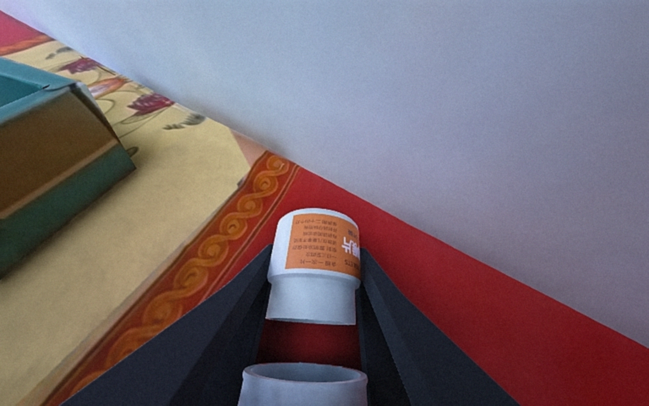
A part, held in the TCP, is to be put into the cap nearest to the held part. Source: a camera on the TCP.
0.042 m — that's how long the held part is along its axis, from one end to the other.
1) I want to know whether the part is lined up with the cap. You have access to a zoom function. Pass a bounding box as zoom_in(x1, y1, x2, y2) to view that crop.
zoom_in(170, 136, 440, 406)
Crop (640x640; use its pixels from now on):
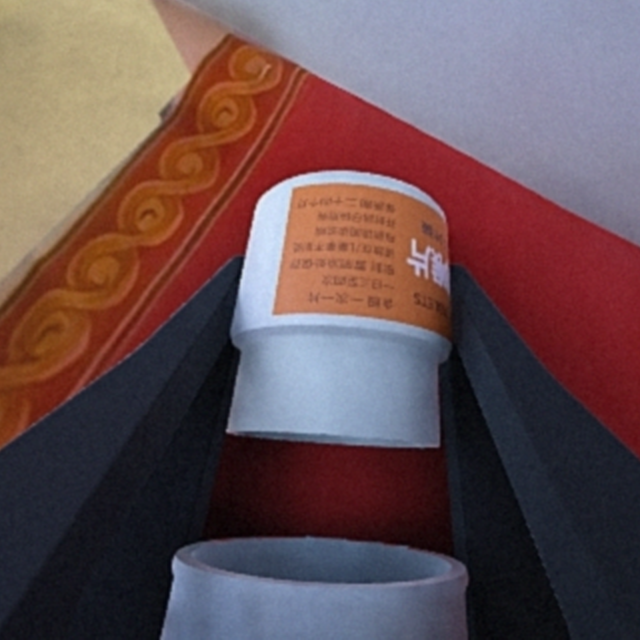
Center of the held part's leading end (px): (333, 440)
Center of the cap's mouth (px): (322, 556)
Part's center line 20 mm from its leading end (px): (343, 319)
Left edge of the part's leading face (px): (228, 433)
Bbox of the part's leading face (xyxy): [226, 430, 439, 447]
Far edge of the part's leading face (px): (333, 443)
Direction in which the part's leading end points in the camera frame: [-0.05, 0.84, -0.55]
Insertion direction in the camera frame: [-0.05, 0.84, -0.55]
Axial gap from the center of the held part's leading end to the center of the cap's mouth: 15 mm
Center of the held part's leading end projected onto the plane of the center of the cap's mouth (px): (325, 553)
